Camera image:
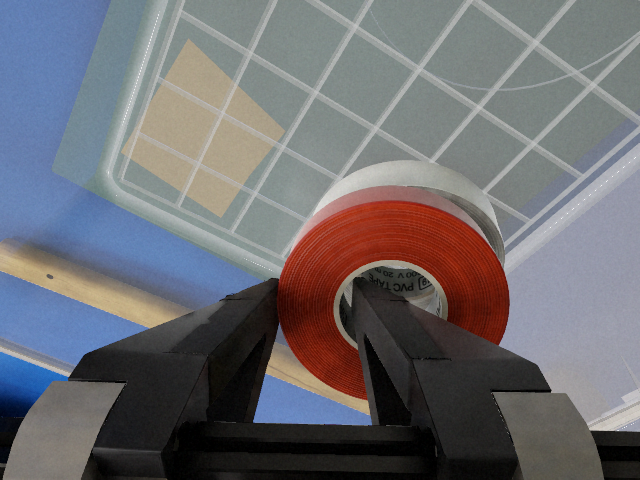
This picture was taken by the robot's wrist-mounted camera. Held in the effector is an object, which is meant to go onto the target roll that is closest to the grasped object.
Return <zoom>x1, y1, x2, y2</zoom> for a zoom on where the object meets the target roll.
<zoom>220, 110, 590, 480</zoom>
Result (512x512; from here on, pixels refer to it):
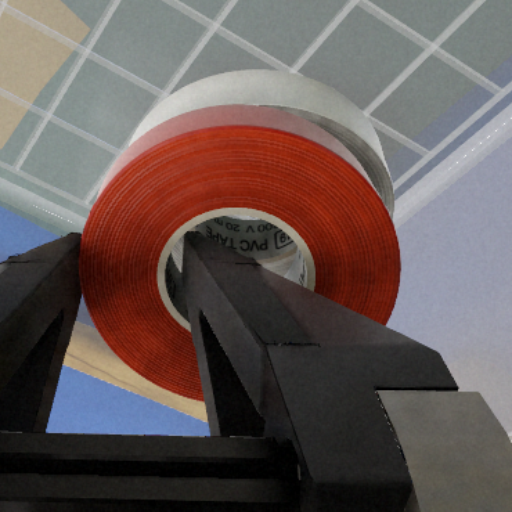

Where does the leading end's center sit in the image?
(233, 242)

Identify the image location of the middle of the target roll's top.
(252, 219)

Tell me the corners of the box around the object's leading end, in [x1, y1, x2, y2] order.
[91, 103, 381, 361]

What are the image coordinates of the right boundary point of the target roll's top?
(395, 214)

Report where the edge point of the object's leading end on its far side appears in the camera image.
(239, 361)

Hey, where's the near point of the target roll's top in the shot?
(249, 103)

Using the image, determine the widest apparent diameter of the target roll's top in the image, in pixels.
277

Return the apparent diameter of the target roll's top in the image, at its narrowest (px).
200

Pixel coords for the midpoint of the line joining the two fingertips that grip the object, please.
(134, 237)

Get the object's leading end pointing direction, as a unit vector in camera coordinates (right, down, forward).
[0.11, -0.37, 0.92]

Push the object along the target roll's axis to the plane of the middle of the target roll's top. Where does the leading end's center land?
(232, 210)

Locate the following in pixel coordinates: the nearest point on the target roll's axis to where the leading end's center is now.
(254, 252)

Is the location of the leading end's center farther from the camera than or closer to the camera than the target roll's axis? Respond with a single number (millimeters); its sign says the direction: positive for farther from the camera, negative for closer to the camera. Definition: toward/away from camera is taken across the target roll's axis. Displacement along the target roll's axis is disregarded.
-3.5

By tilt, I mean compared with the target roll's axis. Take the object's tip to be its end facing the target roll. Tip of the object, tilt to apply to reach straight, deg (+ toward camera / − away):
18°

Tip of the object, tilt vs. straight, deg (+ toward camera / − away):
-18°

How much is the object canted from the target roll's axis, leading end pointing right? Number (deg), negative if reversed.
-1
